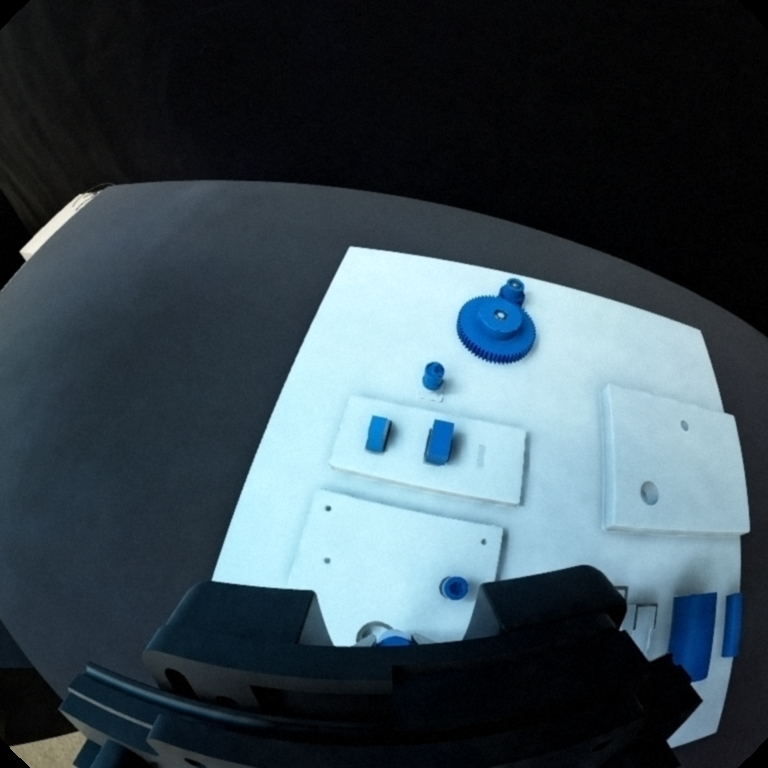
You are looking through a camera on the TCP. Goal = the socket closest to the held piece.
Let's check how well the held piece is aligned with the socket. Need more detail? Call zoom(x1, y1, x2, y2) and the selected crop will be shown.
zoom(320, 580, 440, 700)
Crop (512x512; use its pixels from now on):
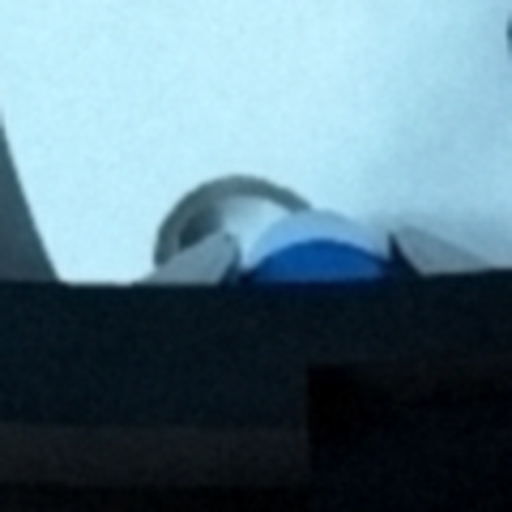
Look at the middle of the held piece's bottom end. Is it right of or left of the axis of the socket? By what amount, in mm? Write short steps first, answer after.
Leading end at [315, 272], socket at [243, 259]
Gap along the axis ≈ 15.7 mm
Pushed straight in, it lands at [313, 251]
Its miss has a component of 70.1 px right
Scale that way ≈ 8.13 px/mm
Offset = 70.1 / 8.13 = 8.6 mm
Answer: Right, 8.6 mm
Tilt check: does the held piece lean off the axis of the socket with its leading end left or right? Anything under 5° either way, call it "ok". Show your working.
Leading end at [315, 272]
10 mm back along its center line: [315, 281]
If it were straight, that would be at [316, 287]
The difference has a component of 0.4 px left
At about 9.32 px/mm, that's 0.4 / 9.32 = 0.0 mm
Its tail end leans asin(0.0 / 10) = 0° that way
Answer: ok
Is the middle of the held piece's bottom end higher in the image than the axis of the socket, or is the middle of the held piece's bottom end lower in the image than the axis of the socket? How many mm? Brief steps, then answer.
Leading end at [315, 272], socket at [243, 259]
Gap along the axis ≈ 15.7 mm
Pushed straight in, it lands at [313, 251]
Its miss has a component of 7.4 px up in the image
Scale that way ≈ 7.36 px/mm
Offset = 7.4 / 7.36 = 1.0 mm
Answer: Higher, 1.0 mm
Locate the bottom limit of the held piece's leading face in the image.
[315, 335]
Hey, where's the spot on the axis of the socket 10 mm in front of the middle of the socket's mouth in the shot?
[240, 272]
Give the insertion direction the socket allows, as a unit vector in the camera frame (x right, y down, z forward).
[0.01, 0.52, 0.86]
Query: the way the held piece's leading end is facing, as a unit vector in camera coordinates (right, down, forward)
[0.02, 0.58, 0.81]
